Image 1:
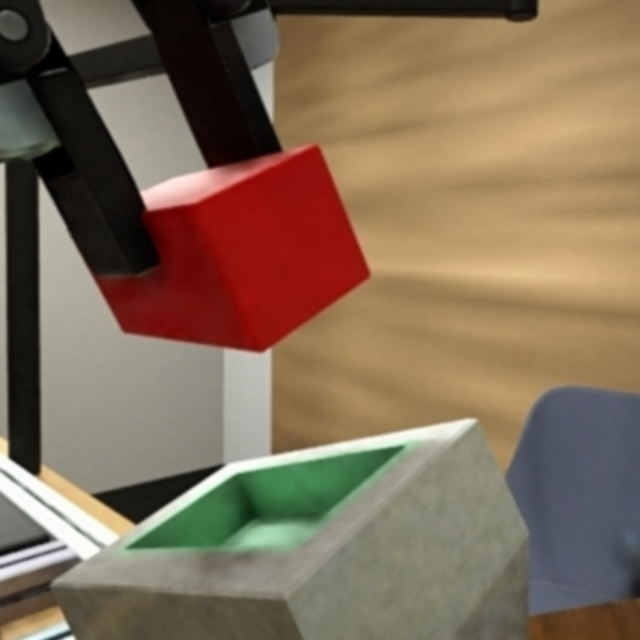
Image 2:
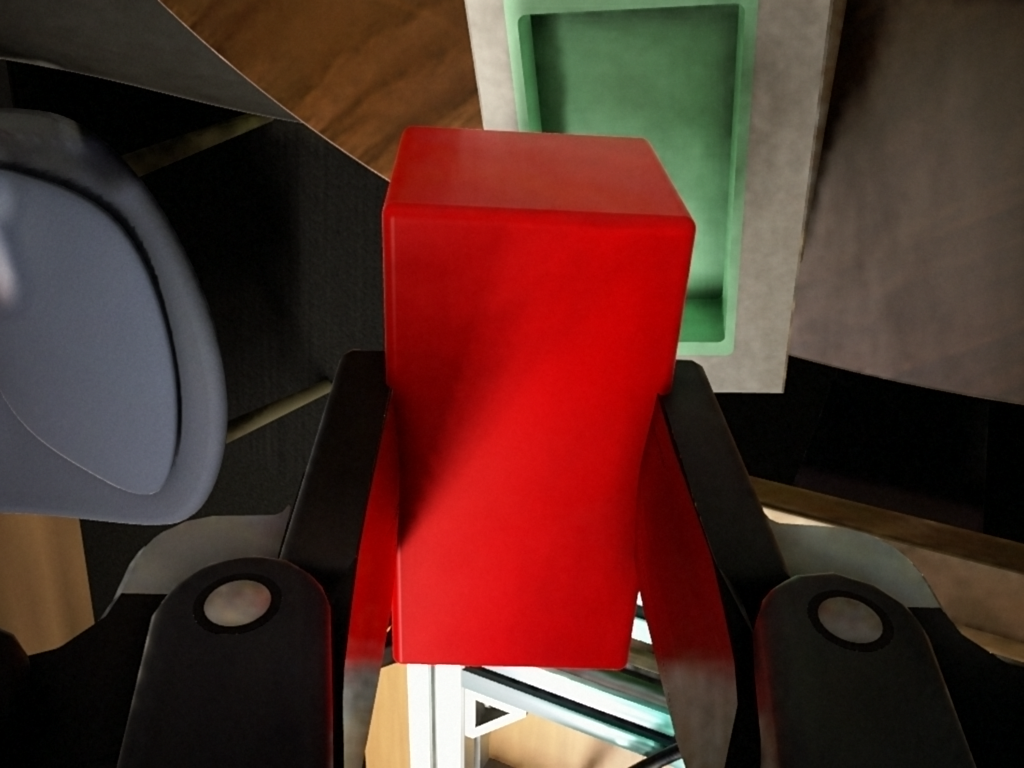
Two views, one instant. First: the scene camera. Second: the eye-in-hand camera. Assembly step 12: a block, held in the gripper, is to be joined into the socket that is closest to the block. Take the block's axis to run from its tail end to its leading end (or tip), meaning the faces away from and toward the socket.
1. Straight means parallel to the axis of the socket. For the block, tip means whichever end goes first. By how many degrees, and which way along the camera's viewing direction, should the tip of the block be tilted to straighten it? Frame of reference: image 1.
17° toward the camera
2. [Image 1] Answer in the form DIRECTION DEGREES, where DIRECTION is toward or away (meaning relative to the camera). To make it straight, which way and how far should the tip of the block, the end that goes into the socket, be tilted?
toward 17
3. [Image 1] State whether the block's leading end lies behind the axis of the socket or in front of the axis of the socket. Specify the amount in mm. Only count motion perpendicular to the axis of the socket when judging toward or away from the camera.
Behind, 7 mm
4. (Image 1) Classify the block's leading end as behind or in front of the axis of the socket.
Behind
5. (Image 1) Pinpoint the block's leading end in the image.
(238, 308)
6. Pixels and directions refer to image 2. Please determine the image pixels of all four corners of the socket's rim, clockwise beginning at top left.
(516, 15), (745, 1), (724, 342), (553, 342)
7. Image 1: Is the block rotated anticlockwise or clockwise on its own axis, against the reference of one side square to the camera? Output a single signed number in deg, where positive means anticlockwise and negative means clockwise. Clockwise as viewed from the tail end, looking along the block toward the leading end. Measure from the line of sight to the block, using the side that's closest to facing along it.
27
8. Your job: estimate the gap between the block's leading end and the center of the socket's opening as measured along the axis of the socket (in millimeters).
37 mm
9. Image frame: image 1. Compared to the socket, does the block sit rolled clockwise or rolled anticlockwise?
Clockwise
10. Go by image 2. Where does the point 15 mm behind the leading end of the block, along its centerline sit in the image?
(518, 410)
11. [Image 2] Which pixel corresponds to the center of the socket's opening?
(633, 199)
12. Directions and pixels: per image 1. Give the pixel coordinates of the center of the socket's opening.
(257, 499)
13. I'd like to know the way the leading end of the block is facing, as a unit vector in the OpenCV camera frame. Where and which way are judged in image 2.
[-0.02, -0.51, 0.86]
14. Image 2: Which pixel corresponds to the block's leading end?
(515, 351)
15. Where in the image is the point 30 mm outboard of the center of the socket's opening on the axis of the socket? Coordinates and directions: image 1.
(194, 364)
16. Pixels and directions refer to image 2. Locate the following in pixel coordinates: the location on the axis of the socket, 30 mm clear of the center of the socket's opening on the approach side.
(626, 321)
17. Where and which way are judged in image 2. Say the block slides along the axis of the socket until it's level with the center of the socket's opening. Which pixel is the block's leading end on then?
(543, 198)
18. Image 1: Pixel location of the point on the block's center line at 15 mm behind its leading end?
(209, 246)
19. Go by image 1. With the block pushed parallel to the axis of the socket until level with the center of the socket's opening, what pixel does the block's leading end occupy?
(308, 462)
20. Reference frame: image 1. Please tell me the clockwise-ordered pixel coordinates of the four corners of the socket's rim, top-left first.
(122, 549), (235, 472), (409, 443), (292, 543)
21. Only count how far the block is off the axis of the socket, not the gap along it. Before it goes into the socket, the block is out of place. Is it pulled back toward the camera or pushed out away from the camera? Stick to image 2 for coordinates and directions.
Pushed out
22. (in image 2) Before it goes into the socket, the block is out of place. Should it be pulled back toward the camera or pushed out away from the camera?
Pulled back
